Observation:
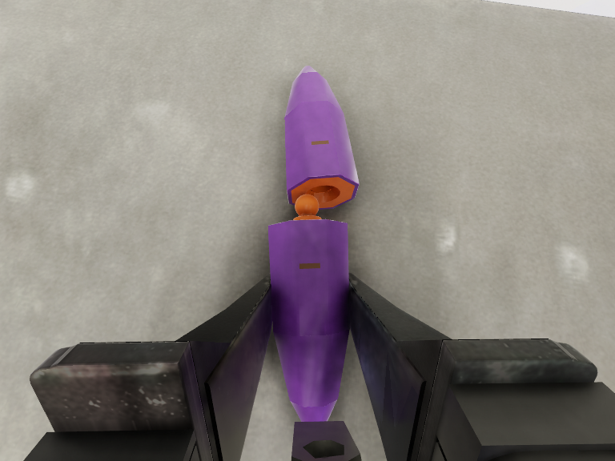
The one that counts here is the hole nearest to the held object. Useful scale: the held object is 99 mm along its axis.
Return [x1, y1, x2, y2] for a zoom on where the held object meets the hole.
[220, 150, 360, 290]
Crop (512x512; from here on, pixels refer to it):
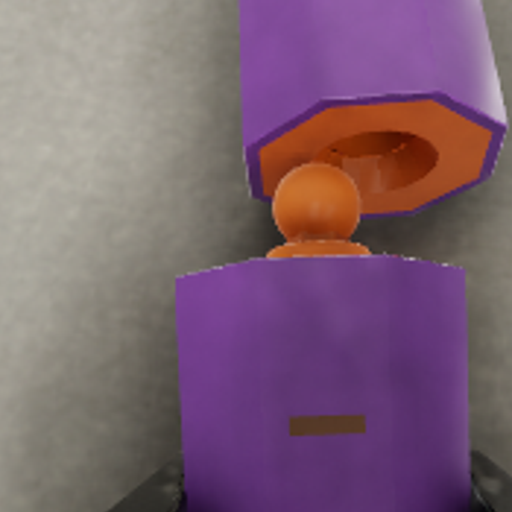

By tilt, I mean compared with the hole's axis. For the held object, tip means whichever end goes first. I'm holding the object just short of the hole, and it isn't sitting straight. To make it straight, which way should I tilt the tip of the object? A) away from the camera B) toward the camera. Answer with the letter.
A

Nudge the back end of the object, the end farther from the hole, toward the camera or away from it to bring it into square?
Toward the camera

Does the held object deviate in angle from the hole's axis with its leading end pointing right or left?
Right

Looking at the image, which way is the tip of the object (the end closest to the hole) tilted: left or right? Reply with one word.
right

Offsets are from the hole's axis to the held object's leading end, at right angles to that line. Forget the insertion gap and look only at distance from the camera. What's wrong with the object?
Too close to the camera.
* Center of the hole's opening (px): (373, 163)
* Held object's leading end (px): (315, 164)
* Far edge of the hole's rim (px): (375, 191)
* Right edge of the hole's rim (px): (436, 156)
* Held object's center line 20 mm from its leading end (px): (321, 322)
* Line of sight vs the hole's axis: 62.5°
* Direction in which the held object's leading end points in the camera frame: [-0.03, -0.99, 0.15]
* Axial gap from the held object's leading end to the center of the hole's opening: 3.3 mm
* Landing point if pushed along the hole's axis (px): (313, 141)
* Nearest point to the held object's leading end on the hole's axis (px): (376, 185)
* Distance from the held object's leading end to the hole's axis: 10.8 mm
